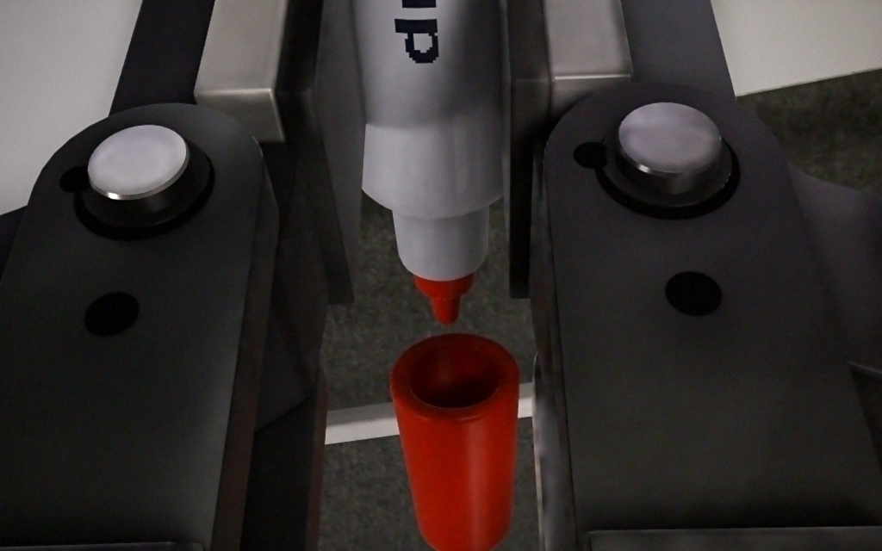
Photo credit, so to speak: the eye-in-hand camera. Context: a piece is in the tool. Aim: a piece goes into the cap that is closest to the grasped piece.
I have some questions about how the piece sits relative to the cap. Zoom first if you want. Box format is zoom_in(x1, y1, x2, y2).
zoom_in(210, 90, 660, 540)
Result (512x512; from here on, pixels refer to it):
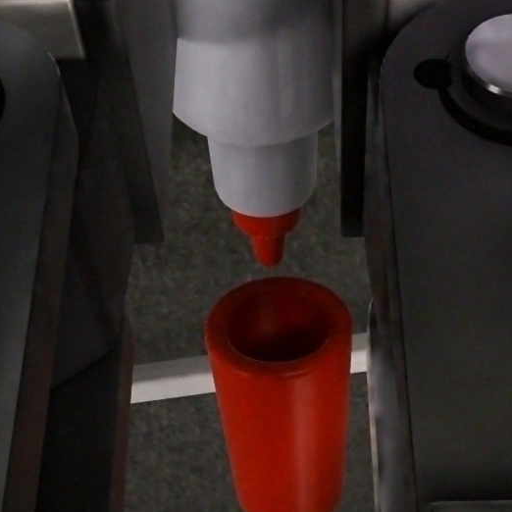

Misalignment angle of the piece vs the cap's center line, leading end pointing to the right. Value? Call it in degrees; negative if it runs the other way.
-1

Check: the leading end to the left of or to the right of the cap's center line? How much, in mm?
0.4 mm left

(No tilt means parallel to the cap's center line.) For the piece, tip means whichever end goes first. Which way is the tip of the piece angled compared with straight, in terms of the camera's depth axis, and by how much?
Away from the camera, 7°

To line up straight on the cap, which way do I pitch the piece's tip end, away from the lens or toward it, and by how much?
Toward the lens, 7°

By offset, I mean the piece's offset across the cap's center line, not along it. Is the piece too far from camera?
Yes

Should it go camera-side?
Yes.
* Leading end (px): [270, 268]
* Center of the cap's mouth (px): [278, 320]
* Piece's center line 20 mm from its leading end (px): [262, 123]
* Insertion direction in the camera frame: [0.06, 0.80, 0.60]
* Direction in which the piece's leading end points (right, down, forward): [0.04, 0.72, 0.70]
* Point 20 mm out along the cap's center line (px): [267, 168]

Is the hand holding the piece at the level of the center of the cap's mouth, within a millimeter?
No
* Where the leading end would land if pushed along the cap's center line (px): [272, 304]
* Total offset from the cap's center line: 2.7 mm
